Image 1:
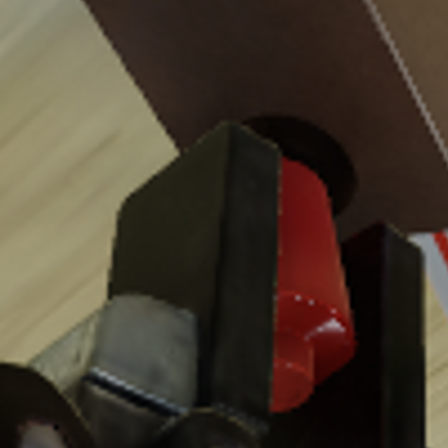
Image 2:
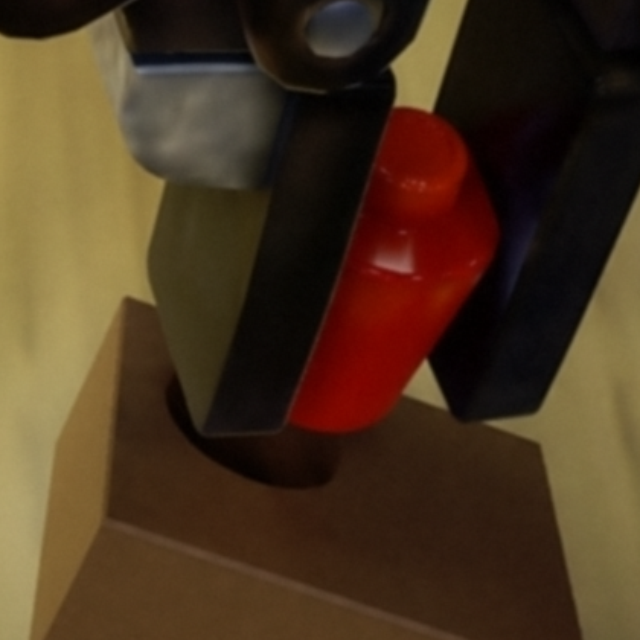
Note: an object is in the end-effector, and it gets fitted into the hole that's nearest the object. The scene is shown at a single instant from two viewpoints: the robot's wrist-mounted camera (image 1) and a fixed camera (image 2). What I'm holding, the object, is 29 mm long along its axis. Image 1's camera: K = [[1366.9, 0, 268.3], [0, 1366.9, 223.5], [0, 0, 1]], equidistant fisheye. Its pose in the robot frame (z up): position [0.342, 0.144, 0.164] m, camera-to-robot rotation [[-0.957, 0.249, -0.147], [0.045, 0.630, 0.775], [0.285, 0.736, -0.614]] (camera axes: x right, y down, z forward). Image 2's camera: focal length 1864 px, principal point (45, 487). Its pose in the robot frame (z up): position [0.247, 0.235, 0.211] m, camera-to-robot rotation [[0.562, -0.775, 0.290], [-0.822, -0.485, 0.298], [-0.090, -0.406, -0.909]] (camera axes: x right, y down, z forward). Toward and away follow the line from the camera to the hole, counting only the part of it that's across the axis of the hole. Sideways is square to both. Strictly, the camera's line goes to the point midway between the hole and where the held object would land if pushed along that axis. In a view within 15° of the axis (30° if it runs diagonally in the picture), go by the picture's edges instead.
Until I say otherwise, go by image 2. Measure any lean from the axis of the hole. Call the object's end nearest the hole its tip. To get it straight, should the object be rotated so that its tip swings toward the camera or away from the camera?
Toward the camera
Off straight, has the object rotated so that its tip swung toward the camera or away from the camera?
Away from the camera
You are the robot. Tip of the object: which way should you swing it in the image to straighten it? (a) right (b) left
b
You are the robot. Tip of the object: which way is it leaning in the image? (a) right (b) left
a
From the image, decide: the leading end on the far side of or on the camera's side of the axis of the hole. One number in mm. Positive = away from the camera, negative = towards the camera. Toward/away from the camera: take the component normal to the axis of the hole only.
0
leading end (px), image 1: (264, 202)
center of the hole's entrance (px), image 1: (290, 169)
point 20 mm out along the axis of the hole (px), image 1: (234, 281)
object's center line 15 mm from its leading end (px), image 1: (269, 295)
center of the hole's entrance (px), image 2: (253, 423)
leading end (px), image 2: (318, 363)
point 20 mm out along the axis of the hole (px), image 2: (346, 250)
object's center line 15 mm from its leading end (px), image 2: (365, 257)
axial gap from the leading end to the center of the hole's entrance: 9 mm
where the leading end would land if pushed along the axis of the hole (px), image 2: (277, 438)
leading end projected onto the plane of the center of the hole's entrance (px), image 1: (289, 154)
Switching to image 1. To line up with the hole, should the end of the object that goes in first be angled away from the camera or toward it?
toward
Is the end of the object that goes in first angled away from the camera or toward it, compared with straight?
away
